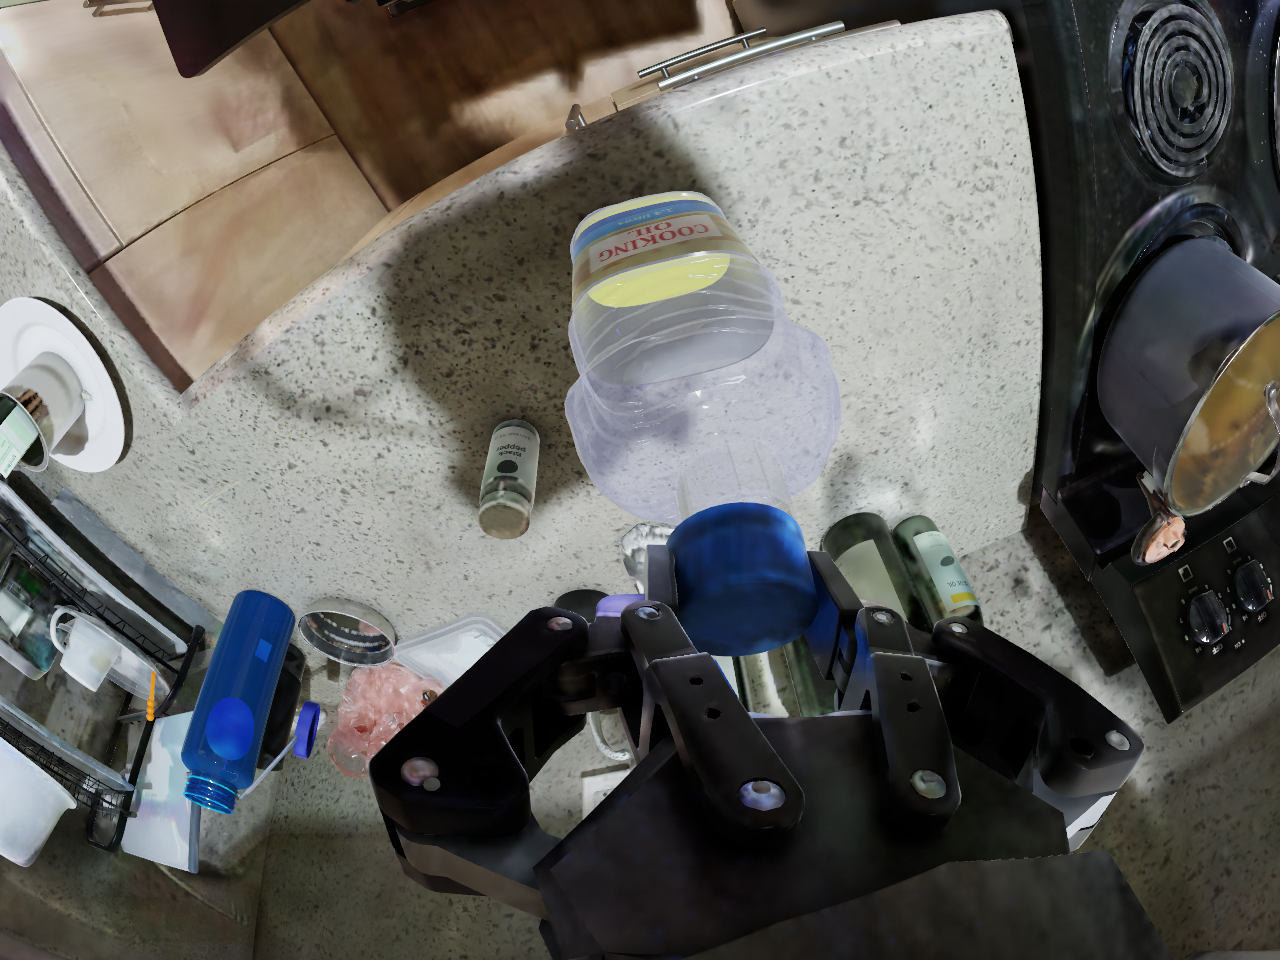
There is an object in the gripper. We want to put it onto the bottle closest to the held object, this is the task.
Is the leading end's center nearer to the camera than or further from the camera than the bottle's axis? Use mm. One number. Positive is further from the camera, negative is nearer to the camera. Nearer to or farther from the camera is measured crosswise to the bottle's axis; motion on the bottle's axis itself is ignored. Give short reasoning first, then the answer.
Leading end at (733, 546), bottle at (742, 531)
Gap along the axis ≈ 8.1 mm
Pushed straight on, it lands at (728, 526)
Its miss has a component of 8.3 px nearer to the camera
Scale that way ≈ 2.12 px/mm
Offset = 8.3 / 2.12 = 3.9 mm
Final answer: -3.9
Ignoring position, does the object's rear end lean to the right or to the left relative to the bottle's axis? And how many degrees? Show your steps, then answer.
Leading end at (733, 546)
20 mm back along its center line: (741, 603)
If it were straight, that would be at (746, 600)
The difference has a component of 6.2 px to the left
At about 3.62 px/mm, that's 6.2 / 3.62 = 1.7 mm
Its rear end leans asin(1.7 / 20) = 5° that way, so its leading end points to the right
Final answer: 5° left
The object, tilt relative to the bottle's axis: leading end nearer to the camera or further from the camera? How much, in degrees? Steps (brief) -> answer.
If it were straight, the object would be seen about 50° from end-on
It's seen about 54° from end-on
Its rear end leans 54 - 50 = 4° further from the camera, so its leading end points nearer to the camera
Final answer: 4° nearer
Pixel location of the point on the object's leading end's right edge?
(802, 532)
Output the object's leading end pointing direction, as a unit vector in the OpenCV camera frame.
[-0.01, -0.73, 0.69]
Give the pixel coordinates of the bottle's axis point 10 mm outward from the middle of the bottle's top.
(748, 555)
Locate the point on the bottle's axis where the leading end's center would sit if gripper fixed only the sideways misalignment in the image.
(747, 551)
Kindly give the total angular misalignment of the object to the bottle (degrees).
6
